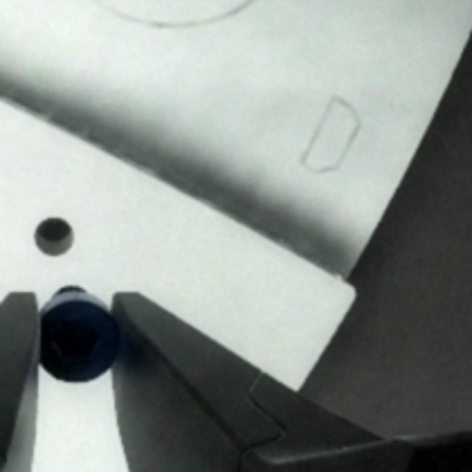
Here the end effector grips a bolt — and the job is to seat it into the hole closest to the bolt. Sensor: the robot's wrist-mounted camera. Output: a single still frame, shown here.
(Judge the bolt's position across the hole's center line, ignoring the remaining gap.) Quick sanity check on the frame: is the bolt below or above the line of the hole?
Below
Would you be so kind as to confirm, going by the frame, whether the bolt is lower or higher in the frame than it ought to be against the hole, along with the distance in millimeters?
Lower, 5.3 mm
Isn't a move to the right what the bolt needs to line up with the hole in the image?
No
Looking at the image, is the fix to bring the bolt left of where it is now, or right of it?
The fix is to bring it left.
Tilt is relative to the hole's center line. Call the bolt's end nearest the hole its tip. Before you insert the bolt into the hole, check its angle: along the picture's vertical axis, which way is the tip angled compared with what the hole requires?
Down
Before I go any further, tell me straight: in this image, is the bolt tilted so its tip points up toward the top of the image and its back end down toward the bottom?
No
